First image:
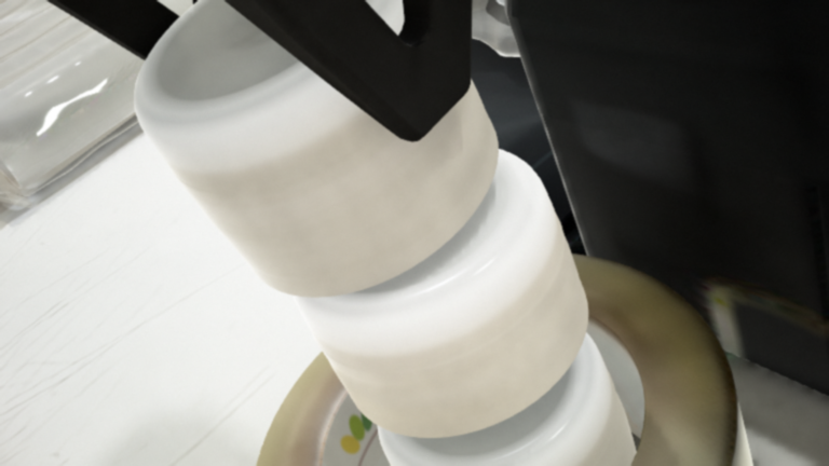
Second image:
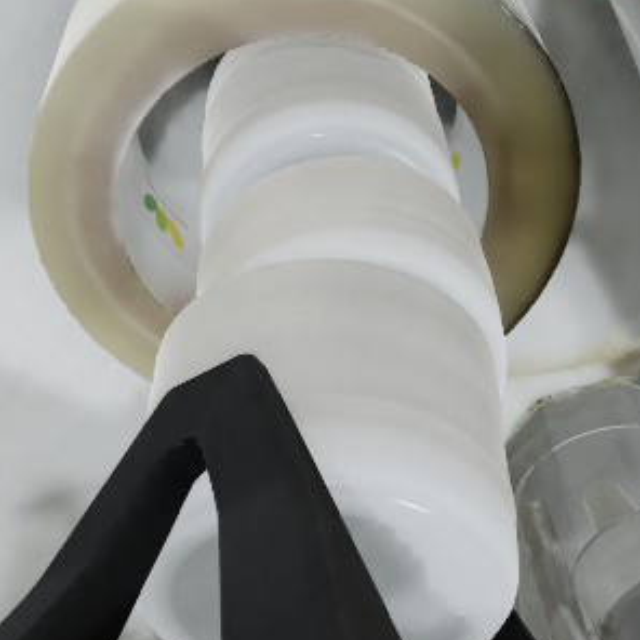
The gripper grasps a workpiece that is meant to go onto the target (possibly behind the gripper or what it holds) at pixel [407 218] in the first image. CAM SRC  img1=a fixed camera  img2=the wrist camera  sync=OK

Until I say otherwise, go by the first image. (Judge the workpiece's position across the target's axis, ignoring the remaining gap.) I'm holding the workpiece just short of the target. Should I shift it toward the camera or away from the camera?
I should shift it toward the camera.

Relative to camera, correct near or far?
Near

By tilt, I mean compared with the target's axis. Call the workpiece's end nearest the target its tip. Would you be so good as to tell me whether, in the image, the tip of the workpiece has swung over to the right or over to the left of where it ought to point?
It has swung 4.2° over to the right.

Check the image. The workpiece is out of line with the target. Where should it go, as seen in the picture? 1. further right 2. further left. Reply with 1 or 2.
1

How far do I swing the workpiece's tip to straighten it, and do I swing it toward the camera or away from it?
5.9°, toward the camera
